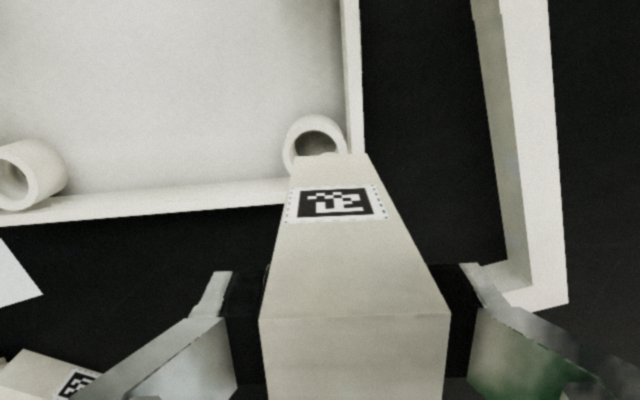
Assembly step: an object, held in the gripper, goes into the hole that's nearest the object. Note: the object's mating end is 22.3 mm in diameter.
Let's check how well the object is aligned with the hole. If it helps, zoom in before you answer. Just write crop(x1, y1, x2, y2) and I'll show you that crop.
crop(230, 120, 370, 260)
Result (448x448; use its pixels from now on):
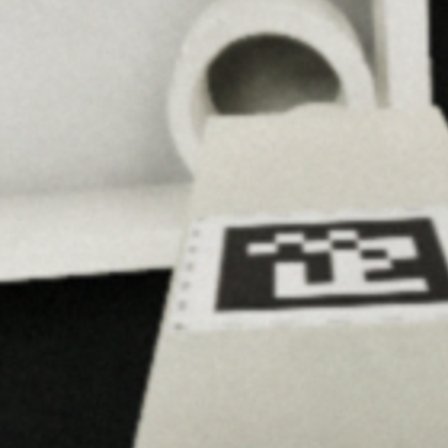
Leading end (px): (319,163)
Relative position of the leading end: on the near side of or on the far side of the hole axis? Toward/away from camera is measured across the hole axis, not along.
Far side
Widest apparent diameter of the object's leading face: 130 px
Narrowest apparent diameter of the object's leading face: 123 px
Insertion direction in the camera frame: [-0.01, -0.37, 0.93]
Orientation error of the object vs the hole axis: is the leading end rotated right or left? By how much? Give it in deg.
0 degrees
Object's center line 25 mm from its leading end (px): (326,217)
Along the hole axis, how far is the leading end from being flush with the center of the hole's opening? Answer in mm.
Hard to tell when looking along the axis: about 0 to 17 mm. A look from the side would help.
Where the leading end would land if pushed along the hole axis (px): (319,156)
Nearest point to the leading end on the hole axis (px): (268,117)
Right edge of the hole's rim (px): (346,106)
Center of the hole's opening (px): (268,110)
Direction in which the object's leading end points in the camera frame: [-0.01, -0.37, 0.93]
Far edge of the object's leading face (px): (322,224)
